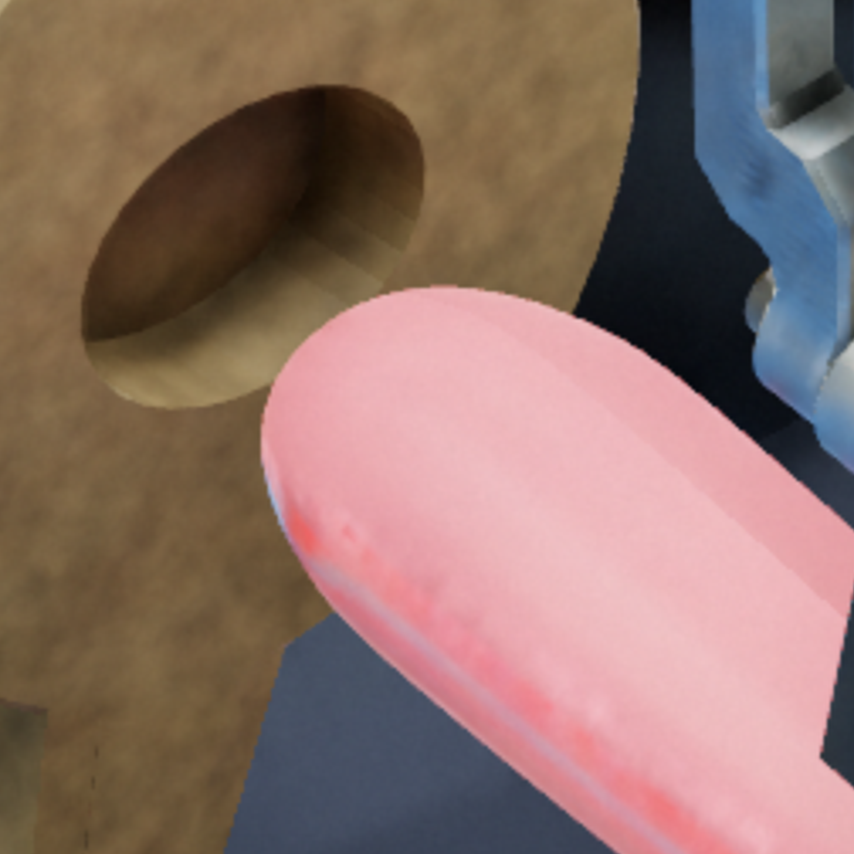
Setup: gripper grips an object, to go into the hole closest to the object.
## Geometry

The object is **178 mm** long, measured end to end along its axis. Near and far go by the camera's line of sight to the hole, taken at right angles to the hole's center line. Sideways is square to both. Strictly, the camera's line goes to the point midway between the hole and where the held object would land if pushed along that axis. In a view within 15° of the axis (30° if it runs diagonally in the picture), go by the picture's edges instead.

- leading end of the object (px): (352,370)
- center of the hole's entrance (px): (255,247)
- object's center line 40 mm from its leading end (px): (748,678)
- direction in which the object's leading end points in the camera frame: [-0.63, -0.51, 0.58]
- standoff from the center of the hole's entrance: 10 mm
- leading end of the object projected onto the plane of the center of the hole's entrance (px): (253,304)
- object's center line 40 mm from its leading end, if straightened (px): (757,636)
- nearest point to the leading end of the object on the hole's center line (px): (355,313)

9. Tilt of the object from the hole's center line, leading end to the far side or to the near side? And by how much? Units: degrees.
near side, 3 degrees

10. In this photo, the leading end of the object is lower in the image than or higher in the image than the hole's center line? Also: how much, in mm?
lower, 3 mm

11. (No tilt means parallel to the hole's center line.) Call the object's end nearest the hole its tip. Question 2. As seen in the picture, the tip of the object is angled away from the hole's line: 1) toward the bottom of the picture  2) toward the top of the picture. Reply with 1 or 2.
2

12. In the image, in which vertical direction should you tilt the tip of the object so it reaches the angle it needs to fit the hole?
Down

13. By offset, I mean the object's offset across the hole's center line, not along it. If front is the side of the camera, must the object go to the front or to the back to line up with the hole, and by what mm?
To the front, 3 mm.

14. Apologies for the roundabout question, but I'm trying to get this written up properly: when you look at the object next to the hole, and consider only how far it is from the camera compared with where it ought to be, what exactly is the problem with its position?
It's too far from the camera
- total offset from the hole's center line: 5 mm
